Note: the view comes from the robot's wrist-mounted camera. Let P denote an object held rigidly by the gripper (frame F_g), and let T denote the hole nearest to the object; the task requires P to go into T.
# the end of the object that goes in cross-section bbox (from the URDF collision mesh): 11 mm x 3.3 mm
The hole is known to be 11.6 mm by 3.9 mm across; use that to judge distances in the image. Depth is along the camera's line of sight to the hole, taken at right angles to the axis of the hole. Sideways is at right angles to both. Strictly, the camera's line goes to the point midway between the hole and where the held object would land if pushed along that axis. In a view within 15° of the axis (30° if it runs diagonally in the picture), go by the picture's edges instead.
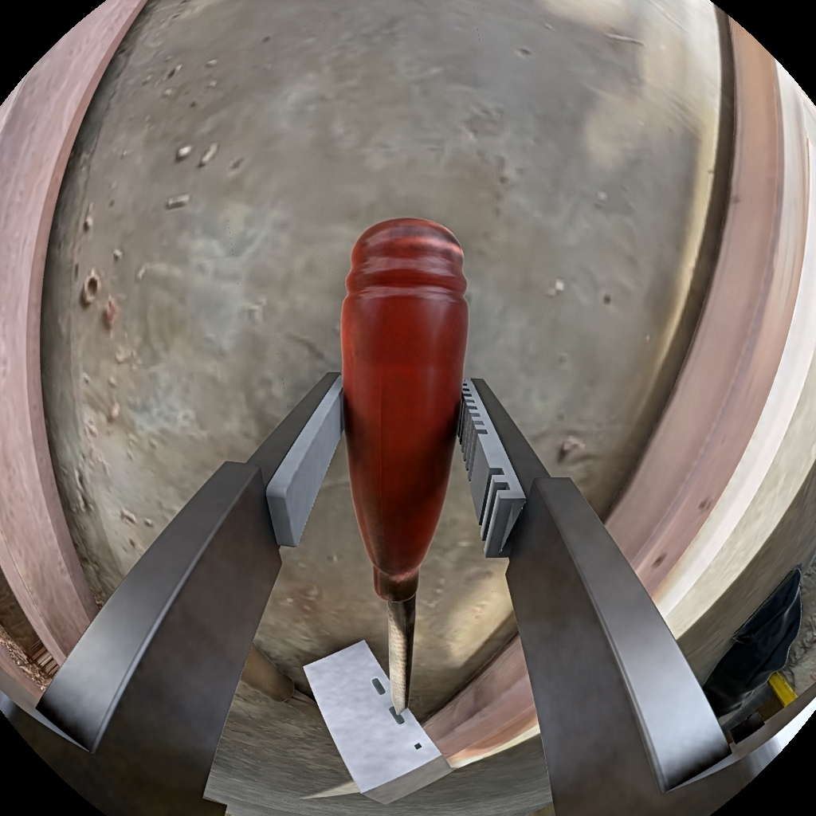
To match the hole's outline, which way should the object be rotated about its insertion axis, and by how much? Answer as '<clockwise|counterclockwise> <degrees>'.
clockwise 12

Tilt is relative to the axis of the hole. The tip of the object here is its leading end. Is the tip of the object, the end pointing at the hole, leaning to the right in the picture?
No

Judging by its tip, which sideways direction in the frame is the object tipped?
Left

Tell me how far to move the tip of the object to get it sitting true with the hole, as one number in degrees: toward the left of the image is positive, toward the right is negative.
-15°

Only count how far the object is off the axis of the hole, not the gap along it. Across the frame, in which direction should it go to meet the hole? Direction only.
left

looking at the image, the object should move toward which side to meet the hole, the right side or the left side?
the left side

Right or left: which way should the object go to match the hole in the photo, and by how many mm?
Left, 1.4 mm
